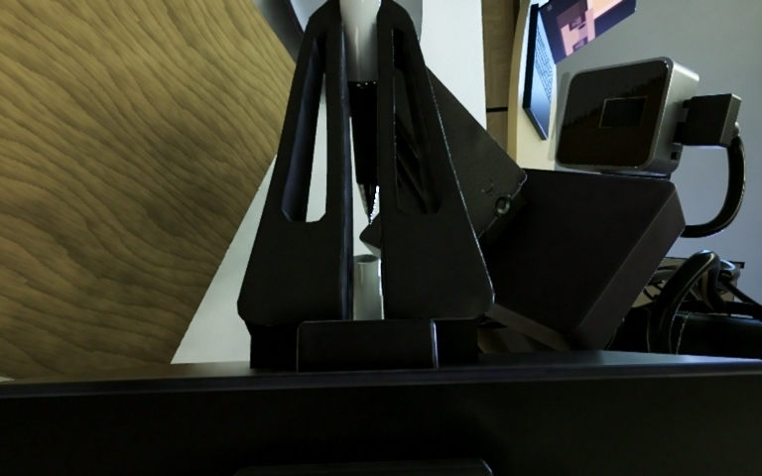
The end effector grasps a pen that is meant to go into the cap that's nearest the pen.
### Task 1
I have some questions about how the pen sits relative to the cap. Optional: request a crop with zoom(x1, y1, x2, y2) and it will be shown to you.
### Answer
zoom(290, 100, 530, 340)
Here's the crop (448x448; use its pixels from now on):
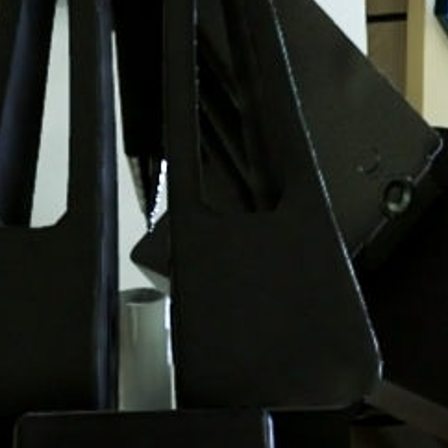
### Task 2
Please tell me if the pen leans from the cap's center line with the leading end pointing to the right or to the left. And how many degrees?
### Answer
0°
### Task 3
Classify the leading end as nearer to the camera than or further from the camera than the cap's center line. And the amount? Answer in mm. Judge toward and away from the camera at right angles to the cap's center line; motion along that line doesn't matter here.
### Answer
8.5 mm nearer
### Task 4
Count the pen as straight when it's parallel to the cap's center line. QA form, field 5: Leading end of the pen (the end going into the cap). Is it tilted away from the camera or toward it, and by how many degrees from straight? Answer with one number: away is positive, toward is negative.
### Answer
9°
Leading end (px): (149,234)
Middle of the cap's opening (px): (140,295)
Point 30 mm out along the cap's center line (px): (131,108)
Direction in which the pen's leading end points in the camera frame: [0.03, 0.91, 0.42]
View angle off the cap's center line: 72°
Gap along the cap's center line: 12.2 mm
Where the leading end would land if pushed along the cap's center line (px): (153,312)
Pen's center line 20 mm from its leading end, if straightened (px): (143,96)
